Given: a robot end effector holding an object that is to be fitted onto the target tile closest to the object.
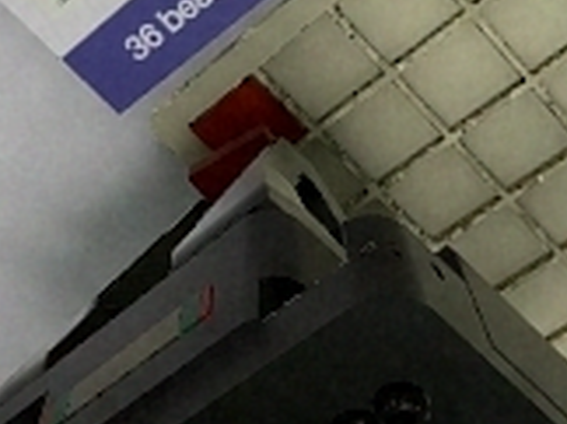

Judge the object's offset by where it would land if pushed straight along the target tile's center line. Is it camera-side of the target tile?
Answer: No.
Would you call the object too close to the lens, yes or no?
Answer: No
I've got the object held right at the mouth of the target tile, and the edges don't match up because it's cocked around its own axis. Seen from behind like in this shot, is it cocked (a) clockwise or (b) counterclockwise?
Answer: a
